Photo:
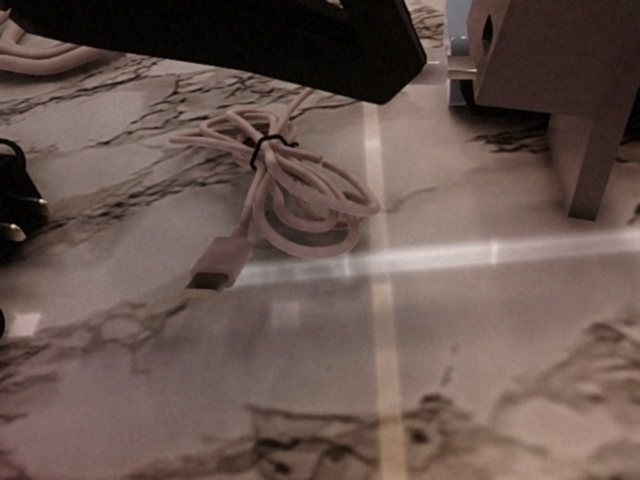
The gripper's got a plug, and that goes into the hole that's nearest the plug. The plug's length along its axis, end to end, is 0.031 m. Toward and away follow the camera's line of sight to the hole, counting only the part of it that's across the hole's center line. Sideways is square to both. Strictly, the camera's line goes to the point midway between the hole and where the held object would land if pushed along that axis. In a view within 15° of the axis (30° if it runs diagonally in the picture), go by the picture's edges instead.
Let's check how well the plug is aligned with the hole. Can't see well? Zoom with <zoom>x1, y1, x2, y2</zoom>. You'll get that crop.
<zoom>370, 0, 540, 170</zoom>
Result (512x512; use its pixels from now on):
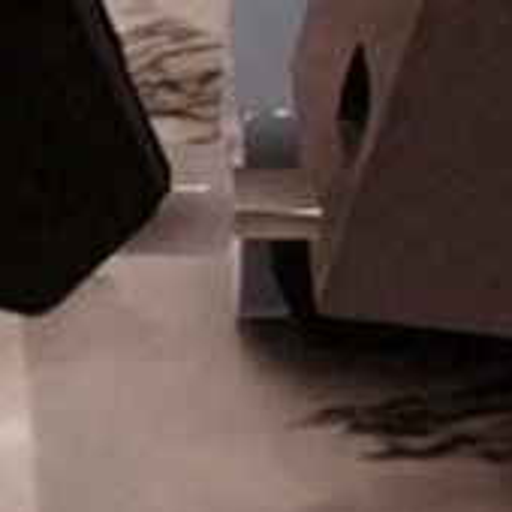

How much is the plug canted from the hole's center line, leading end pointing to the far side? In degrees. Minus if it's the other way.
-1

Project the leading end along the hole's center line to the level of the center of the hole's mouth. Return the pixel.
[333, 204]

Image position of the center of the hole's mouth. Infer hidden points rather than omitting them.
[353, 106]

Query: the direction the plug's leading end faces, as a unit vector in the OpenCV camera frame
[1.00, 0.04, -0.07]

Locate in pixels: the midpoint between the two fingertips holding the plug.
[72, 174]

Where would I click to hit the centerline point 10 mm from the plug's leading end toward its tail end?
[193, 200]

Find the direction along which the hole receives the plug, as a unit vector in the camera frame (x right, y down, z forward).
[0.99, 0.12, -0.03]

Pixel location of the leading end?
[315, 202]

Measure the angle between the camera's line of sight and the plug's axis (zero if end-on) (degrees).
79

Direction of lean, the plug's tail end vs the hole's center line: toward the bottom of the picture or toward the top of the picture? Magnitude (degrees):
5° down

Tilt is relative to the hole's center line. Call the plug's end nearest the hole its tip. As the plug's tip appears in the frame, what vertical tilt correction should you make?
Tip tilted down
